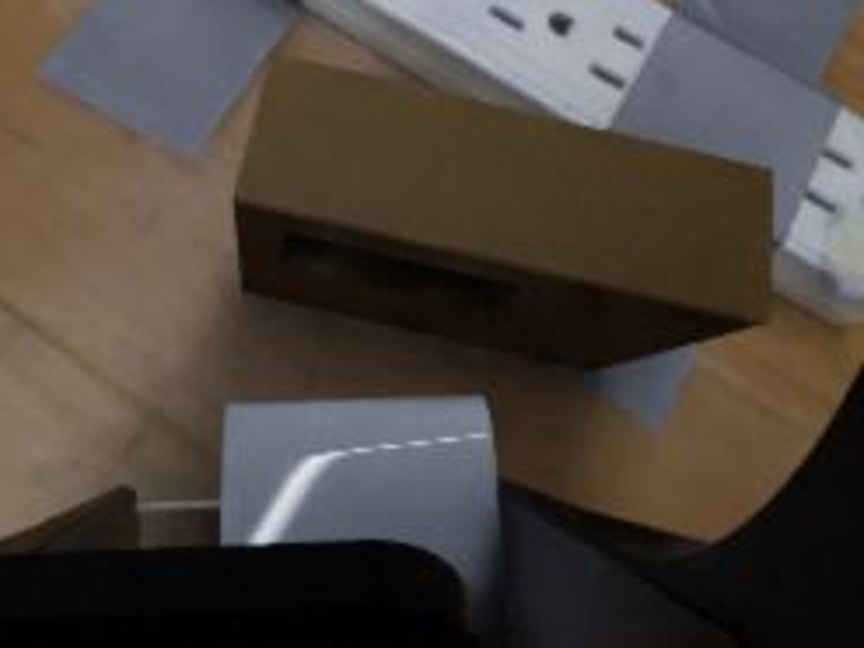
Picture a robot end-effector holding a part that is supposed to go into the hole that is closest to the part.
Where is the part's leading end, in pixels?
(354, 401)

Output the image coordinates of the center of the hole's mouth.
(392, 274)

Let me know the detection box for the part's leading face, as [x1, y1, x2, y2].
[225, 392, 486, 408]

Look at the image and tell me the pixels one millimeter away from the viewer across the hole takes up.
1.2

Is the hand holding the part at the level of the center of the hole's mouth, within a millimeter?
no

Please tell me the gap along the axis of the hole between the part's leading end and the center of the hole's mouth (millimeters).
23 mm

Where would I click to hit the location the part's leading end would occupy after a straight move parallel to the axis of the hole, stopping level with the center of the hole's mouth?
(381, 265)

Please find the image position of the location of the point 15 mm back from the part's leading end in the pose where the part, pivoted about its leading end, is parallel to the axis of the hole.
(335, 497)

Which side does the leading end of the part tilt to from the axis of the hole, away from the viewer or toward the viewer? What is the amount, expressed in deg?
toward, 1 deg

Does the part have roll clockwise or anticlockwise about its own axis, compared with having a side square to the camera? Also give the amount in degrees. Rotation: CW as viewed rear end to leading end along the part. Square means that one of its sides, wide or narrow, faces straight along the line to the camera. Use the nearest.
clockwise, 3 deg

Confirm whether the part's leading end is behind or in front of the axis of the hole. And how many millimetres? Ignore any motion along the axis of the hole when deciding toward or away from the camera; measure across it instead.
Unclear from this view: somewhere between 12 mm in front and 1 mm behind. I'd look again from closer, or from another side.
